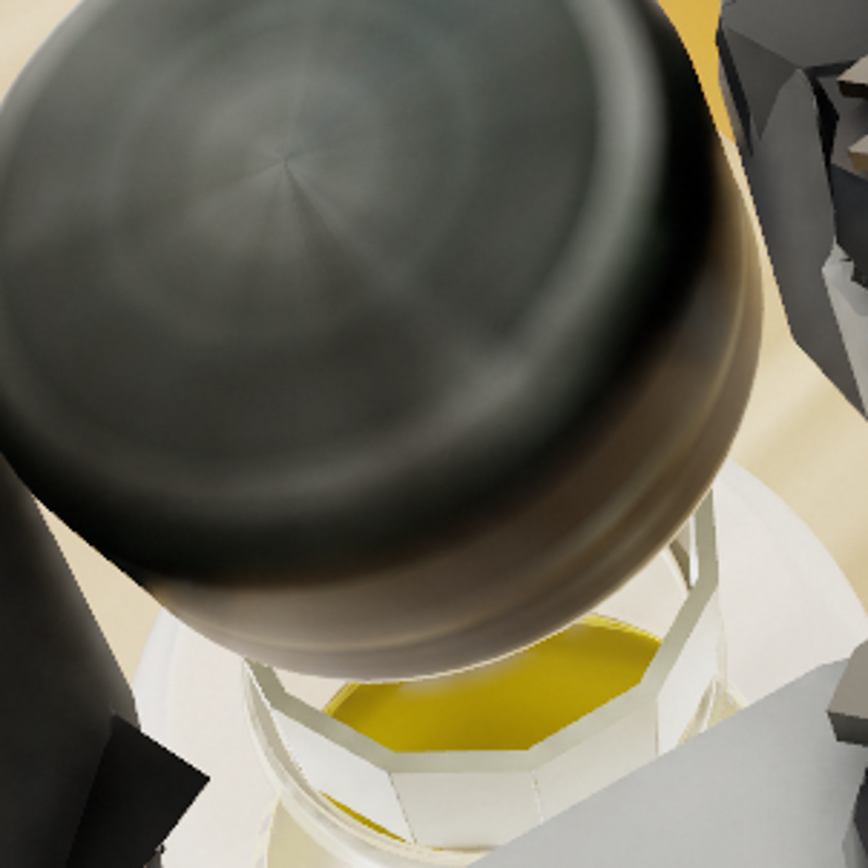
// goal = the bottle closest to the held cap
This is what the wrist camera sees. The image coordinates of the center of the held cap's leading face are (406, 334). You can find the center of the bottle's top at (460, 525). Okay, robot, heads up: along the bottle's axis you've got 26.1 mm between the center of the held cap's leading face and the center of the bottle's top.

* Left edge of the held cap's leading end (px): (84, 444)
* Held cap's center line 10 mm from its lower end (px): (349, 253)
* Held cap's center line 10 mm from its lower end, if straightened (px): (384, 239)
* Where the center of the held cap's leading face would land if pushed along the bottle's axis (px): (452, 528)

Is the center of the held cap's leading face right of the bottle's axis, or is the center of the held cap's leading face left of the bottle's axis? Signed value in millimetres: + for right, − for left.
-1

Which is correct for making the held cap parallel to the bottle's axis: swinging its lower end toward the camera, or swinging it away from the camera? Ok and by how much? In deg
Toward, 1°

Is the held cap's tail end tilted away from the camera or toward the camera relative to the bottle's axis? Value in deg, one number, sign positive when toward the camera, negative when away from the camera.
+1

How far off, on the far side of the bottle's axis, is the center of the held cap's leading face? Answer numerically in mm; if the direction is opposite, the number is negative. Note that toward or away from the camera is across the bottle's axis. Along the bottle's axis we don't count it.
0

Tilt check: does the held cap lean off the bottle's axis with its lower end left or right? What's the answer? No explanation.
Right
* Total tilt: 12°
